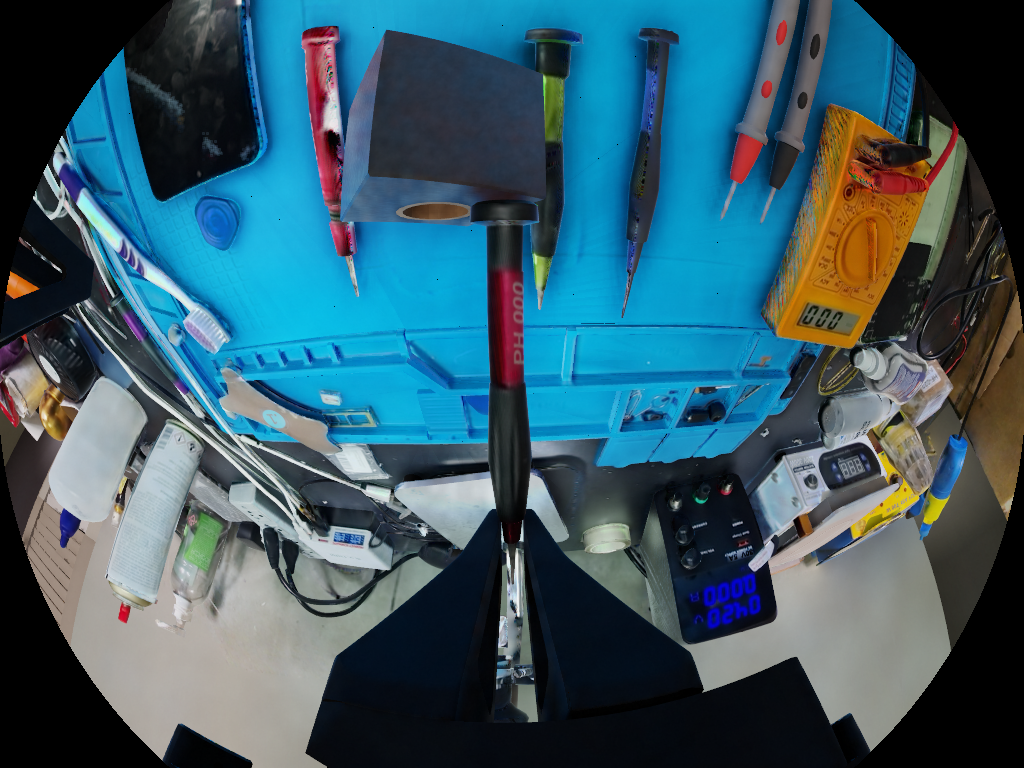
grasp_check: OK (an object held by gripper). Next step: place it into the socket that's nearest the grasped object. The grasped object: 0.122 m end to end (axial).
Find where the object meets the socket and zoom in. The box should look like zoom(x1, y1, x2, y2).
zoom(380, 120, 740, 480)
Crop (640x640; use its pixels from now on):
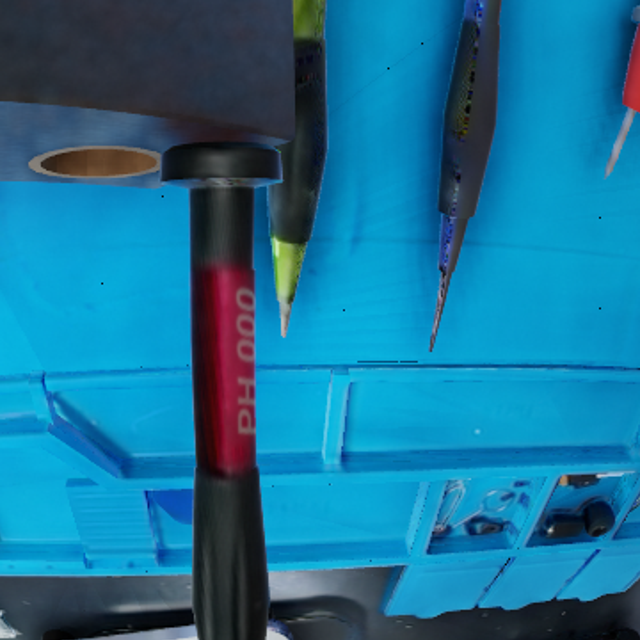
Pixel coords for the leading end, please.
(220, 147)
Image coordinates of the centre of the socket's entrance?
(98, 163)
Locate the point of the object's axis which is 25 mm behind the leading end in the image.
(224, 346)
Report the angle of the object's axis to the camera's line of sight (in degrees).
84°
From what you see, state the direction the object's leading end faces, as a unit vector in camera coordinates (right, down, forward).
[-0.02, -0.92, -0.39]
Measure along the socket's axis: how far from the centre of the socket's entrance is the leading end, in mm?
2 mm
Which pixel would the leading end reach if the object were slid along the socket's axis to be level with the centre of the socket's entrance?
(220, 133)
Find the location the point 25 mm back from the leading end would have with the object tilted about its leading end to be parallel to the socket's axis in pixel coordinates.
(221, 350)
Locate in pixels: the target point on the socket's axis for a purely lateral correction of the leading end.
(98, 175)
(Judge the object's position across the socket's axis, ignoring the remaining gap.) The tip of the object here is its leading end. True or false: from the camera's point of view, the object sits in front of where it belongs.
True
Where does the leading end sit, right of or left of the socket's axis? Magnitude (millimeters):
Right, 16 mm
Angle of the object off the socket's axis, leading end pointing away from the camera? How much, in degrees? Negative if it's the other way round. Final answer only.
-9
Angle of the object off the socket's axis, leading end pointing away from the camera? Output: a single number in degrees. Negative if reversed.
-9
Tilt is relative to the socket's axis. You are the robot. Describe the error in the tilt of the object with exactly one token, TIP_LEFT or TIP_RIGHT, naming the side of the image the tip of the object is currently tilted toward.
TIP_LEFT
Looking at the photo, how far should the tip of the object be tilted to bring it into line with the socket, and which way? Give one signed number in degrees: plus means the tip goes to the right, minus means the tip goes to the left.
2°
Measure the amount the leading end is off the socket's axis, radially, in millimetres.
22 mm
